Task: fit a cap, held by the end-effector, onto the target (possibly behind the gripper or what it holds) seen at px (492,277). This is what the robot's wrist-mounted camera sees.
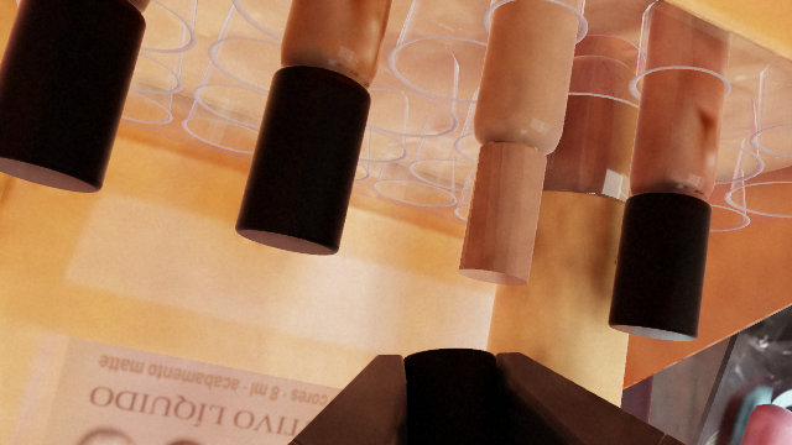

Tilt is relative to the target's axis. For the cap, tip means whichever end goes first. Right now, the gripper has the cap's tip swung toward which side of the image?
Left
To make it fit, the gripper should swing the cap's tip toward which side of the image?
Right
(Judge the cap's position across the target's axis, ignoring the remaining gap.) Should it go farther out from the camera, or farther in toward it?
Farther in toward the camera, 2 mm.
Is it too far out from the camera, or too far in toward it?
Too far out from the camera, 2 mm.
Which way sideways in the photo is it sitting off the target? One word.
left
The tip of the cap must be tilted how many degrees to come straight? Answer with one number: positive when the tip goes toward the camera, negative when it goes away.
+10°
